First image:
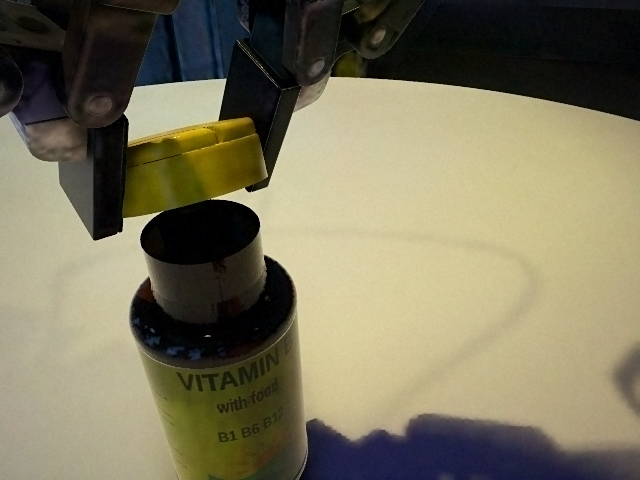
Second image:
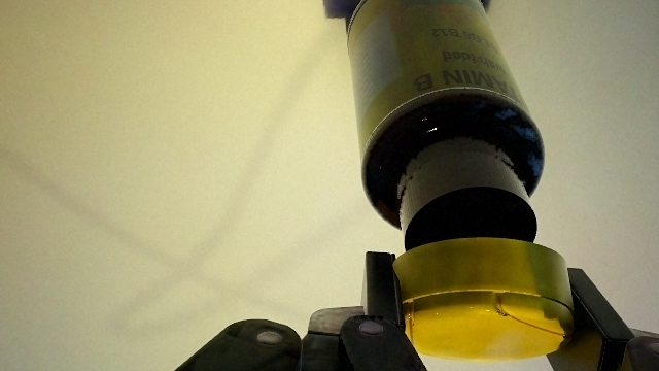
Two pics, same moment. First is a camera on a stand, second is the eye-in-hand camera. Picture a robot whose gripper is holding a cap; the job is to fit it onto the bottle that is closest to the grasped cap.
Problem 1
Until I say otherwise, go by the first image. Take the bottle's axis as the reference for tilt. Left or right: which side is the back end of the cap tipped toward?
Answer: Left

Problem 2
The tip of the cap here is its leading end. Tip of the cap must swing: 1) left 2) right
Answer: 1

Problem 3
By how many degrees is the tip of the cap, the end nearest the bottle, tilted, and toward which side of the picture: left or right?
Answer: 6° to the right

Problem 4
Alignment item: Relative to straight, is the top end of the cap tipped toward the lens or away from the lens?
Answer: The top end is tipped 23° away from the lens.

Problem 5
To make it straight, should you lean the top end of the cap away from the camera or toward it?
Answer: toward
